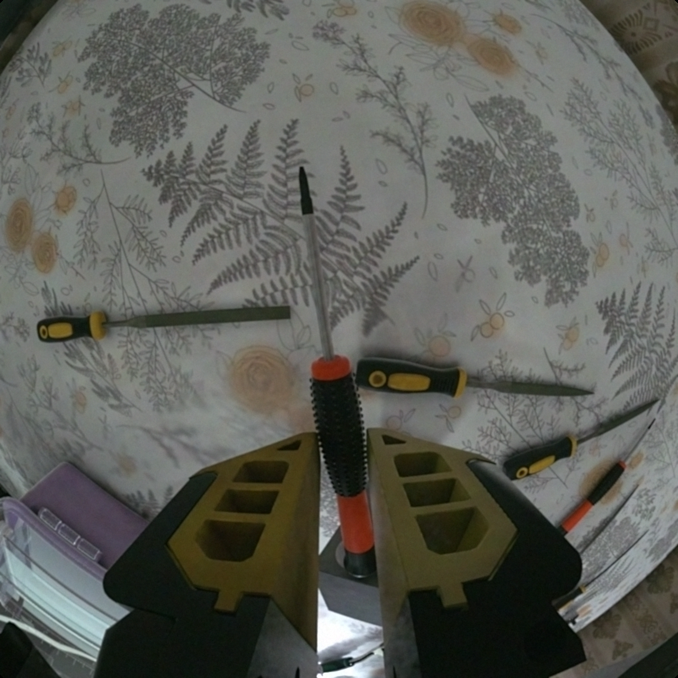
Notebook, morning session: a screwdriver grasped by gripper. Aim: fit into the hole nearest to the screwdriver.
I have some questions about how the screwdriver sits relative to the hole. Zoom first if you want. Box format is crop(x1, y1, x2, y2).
crop(250, 450, 450, 650)
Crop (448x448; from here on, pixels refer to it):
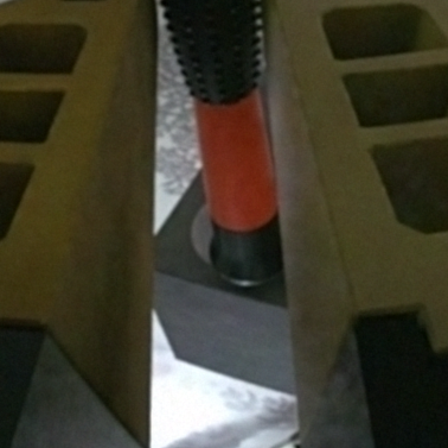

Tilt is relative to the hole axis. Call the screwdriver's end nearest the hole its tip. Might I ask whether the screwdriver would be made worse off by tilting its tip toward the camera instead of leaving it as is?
No

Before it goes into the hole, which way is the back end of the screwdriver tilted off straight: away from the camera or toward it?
The back end is tilted 4° toward the camera.

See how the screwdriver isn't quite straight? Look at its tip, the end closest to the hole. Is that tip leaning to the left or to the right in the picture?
Left

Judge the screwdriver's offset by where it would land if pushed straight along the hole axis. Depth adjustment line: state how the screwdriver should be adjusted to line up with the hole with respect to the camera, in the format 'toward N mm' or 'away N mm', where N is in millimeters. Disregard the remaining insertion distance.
away 8.4 mm

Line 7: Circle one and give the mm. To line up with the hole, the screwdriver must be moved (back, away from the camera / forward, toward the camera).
Back, away from the camera, 8.4 mm

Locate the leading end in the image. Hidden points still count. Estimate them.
(251, 253)

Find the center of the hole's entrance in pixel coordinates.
(250, 226)

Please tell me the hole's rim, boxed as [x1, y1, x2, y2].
[197, 187, 305, 268]

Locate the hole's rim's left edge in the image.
(197, 237)

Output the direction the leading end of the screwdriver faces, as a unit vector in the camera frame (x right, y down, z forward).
[0.13, 0.94, 0.31]

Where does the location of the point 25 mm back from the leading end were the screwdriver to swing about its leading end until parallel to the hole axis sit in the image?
(232, 171)

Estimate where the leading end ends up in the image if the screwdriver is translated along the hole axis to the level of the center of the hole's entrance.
(252, 259)

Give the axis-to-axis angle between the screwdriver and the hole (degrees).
4
